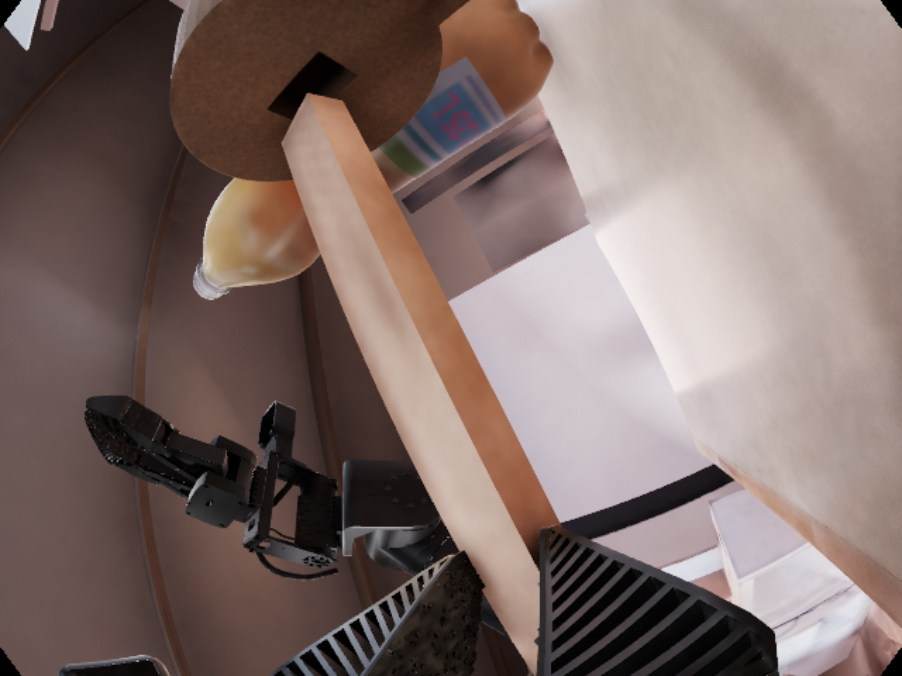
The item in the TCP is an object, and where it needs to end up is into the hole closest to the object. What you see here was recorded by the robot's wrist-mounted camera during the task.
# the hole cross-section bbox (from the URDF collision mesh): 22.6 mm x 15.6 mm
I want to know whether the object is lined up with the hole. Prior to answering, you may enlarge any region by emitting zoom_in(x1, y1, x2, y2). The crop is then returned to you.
zoom_in(100, 0, 470, 370)
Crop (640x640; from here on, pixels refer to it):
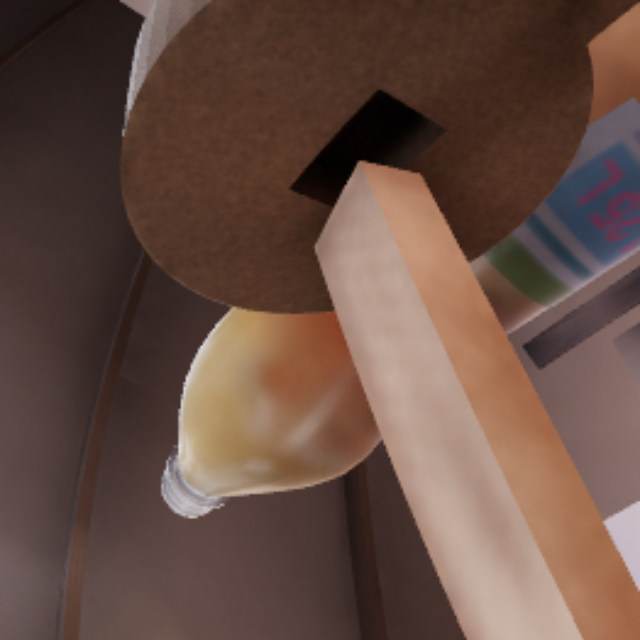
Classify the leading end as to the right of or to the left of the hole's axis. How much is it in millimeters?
Left, 3.0 mm
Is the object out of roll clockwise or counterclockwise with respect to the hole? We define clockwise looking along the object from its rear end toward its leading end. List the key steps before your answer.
Across its leading end, its midline runs from (335, 205) to (394, 215)
Matched to the hole, that would run from (339, 198) to (390, 221)
So it's rolled about 14° counterclockwise
So: Counterclockwise
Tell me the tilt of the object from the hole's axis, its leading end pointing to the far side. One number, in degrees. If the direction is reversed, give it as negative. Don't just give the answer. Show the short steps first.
Leading end at (365, 210)
50 mm back along its center line: (463, 433)
If it were straight, that would be at (450, 445)
The difference has a component of 5.7 px to the near side
At about 3.15 px/mm, that's 5.7 / 3.15 = 1.8 mm
Its rear end leans asin(1.8 / 50) = 2° that way, so its leading end points to the far side
So: 2
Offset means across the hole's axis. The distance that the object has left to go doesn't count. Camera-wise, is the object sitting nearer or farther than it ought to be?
farther
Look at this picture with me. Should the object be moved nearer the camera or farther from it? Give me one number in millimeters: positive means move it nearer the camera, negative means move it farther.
+10.0 mm
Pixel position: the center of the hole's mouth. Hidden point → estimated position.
(366, 157)
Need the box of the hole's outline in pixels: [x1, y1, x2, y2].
[288, 88, 447, 217]
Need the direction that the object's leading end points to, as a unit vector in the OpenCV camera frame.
[-0.44, -0.88, 0.18]
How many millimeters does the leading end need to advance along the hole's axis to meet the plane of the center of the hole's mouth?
1.9 mm
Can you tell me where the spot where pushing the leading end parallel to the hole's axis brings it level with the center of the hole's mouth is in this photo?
(363, 203)
